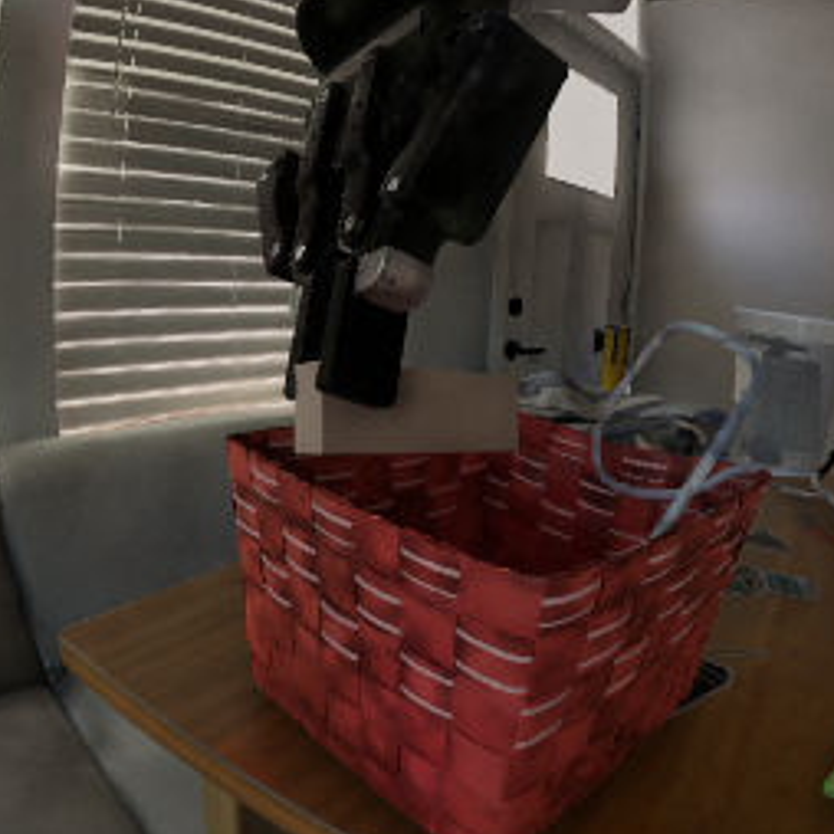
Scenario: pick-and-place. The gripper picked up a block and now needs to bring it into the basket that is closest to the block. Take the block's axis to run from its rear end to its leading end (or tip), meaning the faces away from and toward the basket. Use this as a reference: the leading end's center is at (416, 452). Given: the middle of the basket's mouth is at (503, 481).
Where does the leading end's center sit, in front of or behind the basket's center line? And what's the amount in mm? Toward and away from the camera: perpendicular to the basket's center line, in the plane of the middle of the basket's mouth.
Unclear from this view: probably between 16 mm in front and 1 mm in front. I'd look again from closer, or from another side.

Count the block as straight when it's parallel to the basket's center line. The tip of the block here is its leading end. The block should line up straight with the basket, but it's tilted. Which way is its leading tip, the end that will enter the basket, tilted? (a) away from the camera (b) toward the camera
b

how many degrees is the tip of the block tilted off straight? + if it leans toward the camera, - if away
+14°

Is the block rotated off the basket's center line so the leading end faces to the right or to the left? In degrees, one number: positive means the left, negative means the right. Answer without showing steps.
-5

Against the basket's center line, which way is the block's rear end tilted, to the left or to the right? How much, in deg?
5° left
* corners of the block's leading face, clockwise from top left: (293, 454), (487, 451), (519, 451), (321, 454)
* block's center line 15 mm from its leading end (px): (416, 402)
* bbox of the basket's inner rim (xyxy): [225, 420, 767, 623]
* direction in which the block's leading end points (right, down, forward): [0.00, 1.00, -0.02]
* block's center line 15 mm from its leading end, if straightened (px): (419, 403)
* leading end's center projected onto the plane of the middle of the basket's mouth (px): (414, 479)
